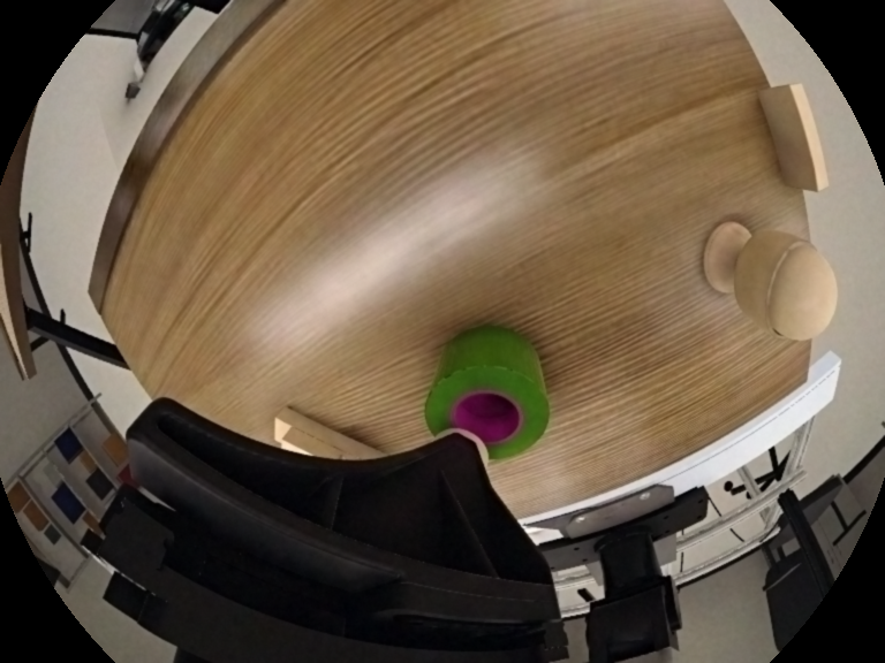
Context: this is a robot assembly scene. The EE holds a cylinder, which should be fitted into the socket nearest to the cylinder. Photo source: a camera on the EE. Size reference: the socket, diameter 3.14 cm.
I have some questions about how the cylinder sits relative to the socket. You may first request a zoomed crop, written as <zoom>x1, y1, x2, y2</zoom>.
<zoom>360, 350, 570, 560</zoom>
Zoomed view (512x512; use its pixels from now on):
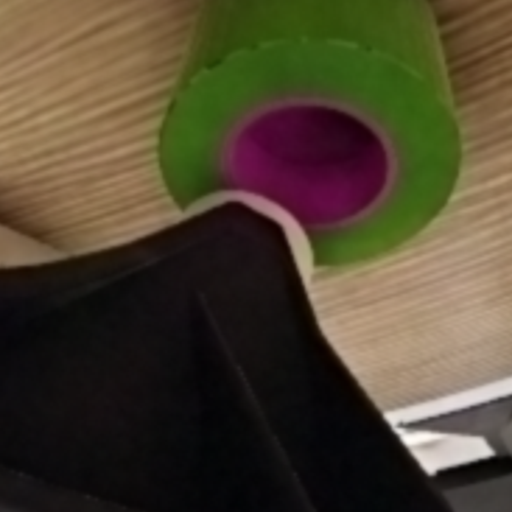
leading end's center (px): x=243, y=253
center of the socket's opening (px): x=308, y=168
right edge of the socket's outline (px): x=388, y=174
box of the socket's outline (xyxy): [230, 105, 387, 224]
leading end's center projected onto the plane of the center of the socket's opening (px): x=246, y=227
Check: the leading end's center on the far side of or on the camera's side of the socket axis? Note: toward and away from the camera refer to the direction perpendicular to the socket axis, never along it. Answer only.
far side
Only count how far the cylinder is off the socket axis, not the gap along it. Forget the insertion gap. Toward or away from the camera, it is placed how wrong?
Too far away from the camera
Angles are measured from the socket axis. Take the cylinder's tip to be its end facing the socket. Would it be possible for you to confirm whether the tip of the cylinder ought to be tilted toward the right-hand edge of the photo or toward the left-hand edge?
It ought to be tilted toward the left-hand edge.
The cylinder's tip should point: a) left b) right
a
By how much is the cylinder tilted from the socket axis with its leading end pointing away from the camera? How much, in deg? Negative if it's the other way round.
+16
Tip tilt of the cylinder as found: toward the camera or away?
As found, the tip is tilted 16° away from the camera.
